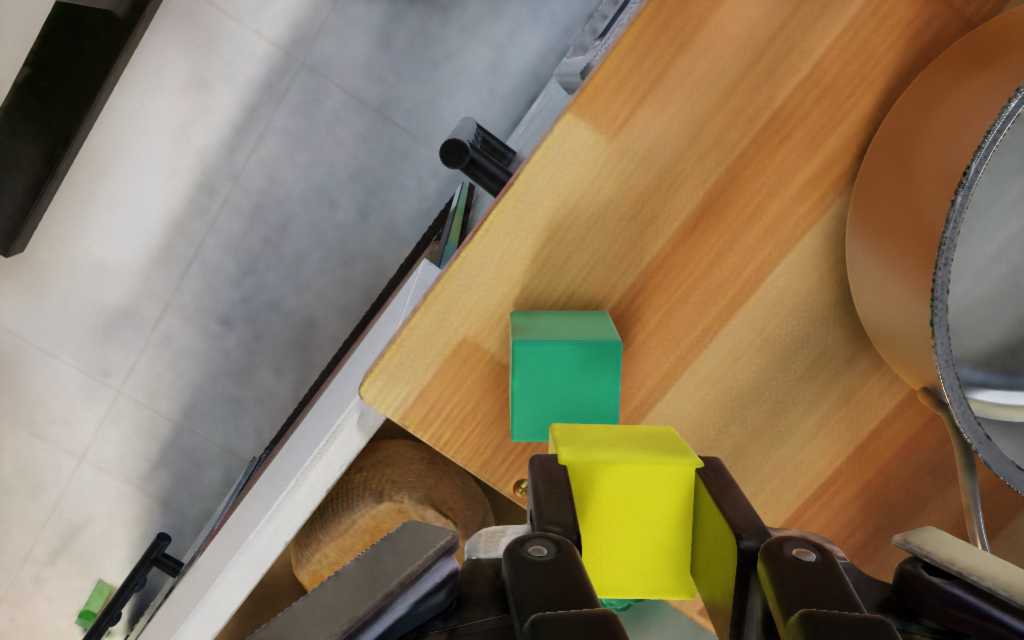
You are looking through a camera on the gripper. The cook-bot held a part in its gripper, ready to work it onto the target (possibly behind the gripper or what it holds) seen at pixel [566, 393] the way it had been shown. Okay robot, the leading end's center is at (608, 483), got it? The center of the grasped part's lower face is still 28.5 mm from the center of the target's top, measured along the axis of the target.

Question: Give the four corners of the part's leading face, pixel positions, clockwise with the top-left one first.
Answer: (549, 422), (673, 425), (666, 544), (544, 542)
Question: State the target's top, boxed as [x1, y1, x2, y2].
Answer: [511, 341, 623, 442]
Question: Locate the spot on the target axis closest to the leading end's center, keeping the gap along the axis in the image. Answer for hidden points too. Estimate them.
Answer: (577, 440)
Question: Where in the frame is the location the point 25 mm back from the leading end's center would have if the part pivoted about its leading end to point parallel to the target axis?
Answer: (625, 543)
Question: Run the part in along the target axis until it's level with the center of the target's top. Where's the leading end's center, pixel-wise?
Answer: (594, 432)
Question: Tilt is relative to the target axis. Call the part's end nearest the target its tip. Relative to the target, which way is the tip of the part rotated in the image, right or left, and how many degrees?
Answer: Left, 2 degrees
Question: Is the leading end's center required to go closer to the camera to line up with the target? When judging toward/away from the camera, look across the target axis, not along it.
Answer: Yes
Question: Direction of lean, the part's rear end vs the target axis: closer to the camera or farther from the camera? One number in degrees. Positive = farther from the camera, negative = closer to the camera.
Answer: -10
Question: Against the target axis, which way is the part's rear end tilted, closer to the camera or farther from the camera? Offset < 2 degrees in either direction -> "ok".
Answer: Closer
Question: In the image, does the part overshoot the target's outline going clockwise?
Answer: Yes.
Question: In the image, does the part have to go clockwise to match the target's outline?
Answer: No.
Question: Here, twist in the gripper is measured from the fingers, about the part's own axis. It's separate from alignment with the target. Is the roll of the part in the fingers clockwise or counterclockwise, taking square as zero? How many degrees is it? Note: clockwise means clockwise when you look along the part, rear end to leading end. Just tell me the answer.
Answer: 0 degrees
